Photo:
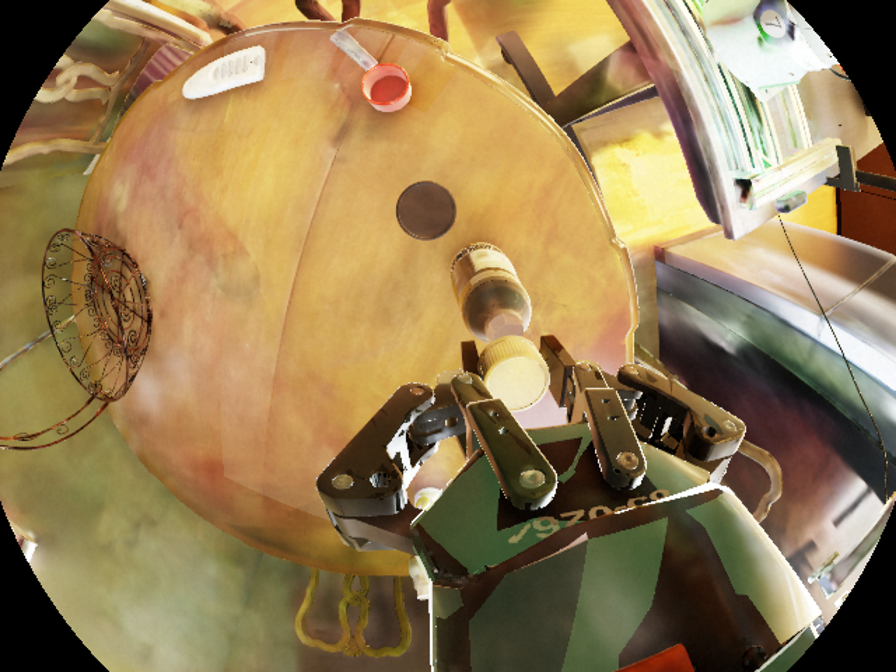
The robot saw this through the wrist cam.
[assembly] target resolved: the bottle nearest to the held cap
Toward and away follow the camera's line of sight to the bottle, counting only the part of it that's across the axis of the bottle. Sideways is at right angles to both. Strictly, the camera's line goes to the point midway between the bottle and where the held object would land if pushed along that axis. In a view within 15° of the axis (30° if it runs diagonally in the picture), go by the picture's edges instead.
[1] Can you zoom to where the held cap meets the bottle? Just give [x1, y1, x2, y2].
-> [440, 280, 580, 420]
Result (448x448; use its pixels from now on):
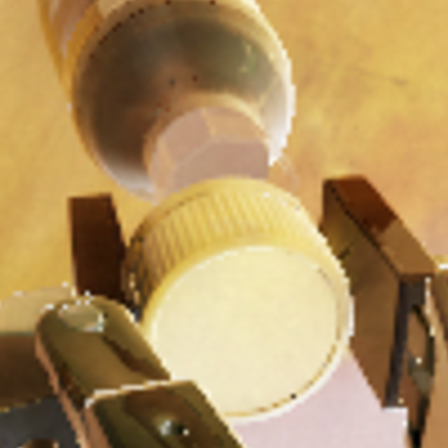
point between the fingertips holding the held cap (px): [214, 240]
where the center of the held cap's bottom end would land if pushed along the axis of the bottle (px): [187, 177]
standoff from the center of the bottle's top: 38 mm
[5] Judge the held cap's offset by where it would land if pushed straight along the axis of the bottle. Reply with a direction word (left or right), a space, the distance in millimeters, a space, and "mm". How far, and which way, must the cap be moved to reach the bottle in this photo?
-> right 6 mm
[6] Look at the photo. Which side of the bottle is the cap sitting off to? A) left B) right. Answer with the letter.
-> A
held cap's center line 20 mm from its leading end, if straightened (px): [247, 341]
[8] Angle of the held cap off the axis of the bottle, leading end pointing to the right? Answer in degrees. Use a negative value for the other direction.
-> -1
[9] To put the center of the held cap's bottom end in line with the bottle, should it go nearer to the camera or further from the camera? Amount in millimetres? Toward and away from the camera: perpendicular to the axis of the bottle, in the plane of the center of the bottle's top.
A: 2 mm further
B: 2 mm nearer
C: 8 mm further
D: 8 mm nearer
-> C
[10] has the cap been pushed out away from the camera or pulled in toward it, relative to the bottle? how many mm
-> pulled in toward the camera, 8 mm
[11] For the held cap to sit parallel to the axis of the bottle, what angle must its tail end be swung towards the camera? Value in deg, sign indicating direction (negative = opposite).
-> -1
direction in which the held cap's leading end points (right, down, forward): [-0.03, -0.39, 0.92]
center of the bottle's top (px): [230, 198]
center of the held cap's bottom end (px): [222, 273]
